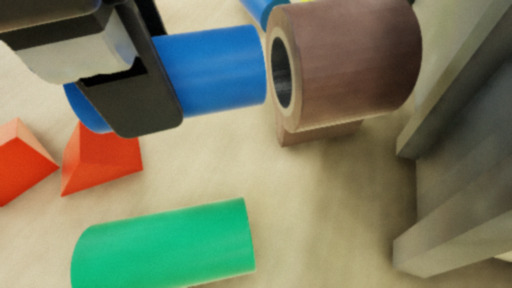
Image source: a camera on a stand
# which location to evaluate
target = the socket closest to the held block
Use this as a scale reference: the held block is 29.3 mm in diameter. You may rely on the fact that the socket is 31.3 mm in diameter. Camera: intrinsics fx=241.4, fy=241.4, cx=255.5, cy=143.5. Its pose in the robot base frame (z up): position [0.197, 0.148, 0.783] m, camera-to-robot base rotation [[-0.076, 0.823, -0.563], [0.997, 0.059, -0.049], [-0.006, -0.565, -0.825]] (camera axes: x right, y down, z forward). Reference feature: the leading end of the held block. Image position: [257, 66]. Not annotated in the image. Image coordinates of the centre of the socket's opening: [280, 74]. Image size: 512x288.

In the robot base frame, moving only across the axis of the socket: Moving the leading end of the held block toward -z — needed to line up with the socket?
yes
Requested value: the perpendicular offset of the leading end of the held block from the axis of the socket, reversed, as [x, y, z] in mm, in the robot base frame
[-8.2, -2.6, -13.0]
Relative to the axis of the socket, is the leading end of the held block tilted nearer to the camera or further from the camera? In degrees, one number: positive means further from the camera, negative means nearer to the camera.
+0.1
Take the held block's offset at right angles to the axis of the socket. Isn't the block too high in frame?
Yes
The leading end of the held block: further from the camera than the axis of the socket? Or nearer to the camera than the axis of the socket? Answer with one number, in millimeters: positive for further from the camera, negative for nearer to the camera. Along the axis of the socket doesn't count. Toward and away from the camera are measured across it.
-15.0
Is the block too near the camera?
Yes
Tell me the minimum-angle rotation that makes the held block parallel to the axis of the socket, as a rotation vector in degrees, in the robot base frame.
[0, 0, 0]
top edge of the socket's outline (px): [275, 36]
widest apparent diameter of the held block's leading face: 82 px
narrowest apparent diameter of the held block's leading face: 15 px
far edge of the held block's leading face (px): [251, 68]
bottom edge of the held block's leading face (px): [263, 104]
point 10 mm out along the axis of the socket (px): [258, 77]
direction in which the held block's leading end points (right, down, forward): [0.97, -0.19, 0.13]
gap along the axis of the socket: 12.7 mm
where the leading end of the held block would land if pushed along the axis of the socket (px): [289, 61]
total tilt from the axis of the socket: 0.2°
